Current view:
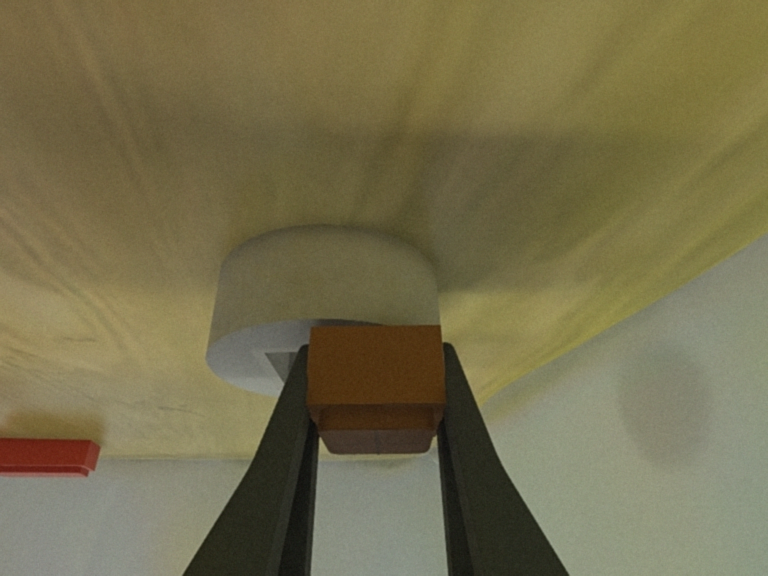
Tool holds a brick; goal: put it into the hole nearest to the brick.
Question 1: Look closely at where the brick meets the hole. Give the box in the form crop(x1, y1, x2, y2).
crop(170, 176, 570, 576)
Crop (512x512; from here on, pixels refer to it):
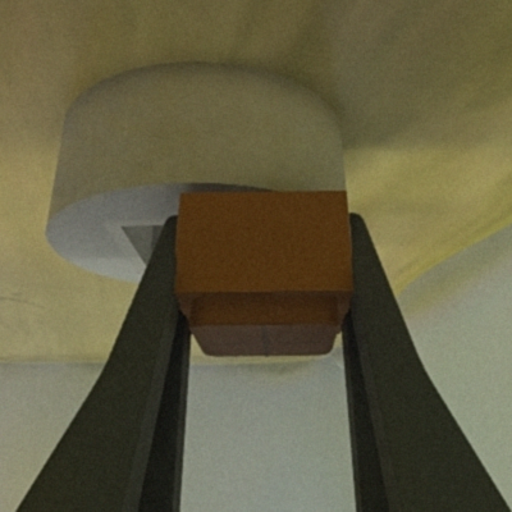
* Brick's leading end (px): (265, 225)
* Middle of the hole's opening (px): (202, 248)
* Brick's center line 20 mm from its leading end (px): (265, 320)
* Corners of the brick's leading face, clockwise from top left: (179, 192), (347, 190), (334, 250), (200, 252)
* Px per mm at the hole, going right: 4.1
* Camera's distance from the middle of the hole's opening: 14.8 cm
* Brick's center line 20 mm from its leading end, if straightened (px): (267, 320)
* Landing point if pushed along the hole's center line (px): (265, 212)

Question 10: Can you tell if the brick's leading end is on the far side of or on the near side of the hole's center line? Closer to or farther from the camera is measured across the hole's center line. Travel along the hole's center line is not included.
Near side

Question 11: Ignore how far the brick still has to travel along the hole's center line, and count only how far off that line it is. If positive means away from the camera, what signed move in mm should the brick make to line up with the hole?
+22.7 mm

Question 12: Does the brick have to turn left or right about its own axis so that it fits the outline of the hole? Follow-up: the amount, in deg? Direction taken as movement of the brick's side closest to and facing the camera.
0°

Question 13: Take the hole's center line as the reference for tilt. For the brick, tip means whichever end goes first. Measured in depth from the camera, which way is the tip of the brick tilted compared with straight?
Away from the camera

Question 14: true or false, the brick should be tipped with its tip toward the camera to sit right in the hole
true
